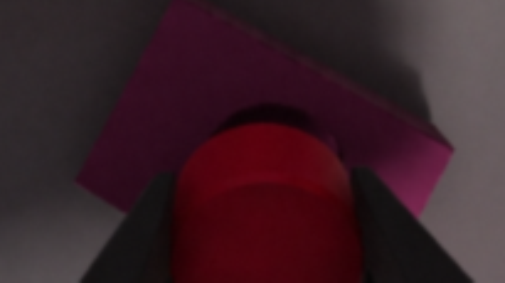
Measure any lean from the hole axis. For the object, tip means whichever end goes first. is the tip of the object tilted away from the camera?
no
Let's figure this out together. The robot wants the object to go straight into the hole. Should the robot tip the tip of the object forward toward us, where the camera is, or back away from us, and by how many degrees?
Back away from us, 16 degrees.
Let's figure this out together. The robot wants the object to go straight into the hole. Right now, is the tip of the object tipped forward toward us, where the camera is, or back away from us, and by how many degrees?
Forward toward us, 16 degrees.
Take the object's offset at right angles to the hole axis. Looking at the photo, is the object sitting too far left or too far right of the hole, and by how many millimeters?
Too far left, 1.1 mm
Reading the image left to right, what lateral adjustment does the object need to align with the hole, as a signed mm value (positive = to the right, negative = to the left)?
+1.1 mm
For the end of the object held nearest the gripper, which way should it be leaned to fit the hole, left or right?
left
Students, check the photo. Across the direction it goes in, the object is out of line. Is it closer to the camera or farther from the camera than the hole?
Closer
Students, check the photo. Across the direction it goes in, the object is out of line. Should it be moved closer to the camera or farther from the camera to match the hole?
Farther
